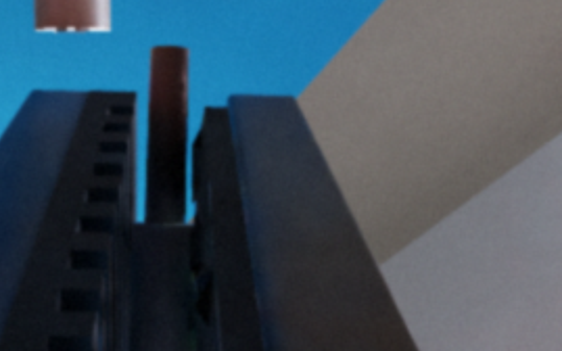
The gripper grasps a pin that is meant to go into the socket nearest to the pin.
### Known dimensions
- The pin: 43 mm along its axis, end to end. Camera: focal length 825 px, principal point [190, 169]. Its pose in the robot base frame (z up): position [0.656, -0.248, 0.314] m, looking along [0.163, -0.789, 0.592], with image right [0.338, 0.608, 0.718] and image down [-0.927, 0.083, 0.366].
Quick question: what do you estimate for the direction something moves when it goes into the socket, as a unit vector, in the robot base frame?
[0.92, 0.00, -0.39]
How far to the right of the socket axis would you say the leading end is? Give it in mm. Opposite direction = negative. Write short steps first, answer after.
Leading end at [170, 45], socket at [73, 28]
Gap along the axis ≈ 1.3 mm
Pushed straight in, it lands at [170, 30]
Its miss has a component of 97.2 px to the right
Scale that way ≈ 11.91 px/mm
Offset = 97.2 / 11.91 = 8.2 mm
So: +8.2
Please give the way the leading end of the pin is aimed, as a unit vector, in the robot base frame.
[0.94, -0.09, -0.33]
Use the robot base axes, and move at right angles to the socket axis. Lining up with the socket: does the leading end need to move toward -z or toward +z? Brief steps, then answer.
Move to the right ≈ -8.2 mm, along [0.33, 0.54, 0.78]
Move further from the camera ≈ 2.4 mm, along [0.21, -0.84, 0.50]
z: -8.2 × 0.78 + 2.4 × 0.5 = -5.2 mm
So: -z
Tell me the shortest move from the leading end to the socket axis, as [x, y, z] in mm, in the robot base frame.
[-2.2, -6.4, -5.1]
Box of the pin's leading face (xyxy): [150, 41, 189, 49]
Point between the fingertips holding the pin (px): [161, 219]
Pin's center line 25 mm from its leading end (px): [161, 347]
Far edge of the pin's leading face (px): [168, 49]
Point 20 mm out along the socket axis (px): [67, 260]
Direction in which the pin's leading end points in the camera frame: [0.03, -1.00, 0.03]
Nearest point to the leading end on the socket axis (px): [72, 43]
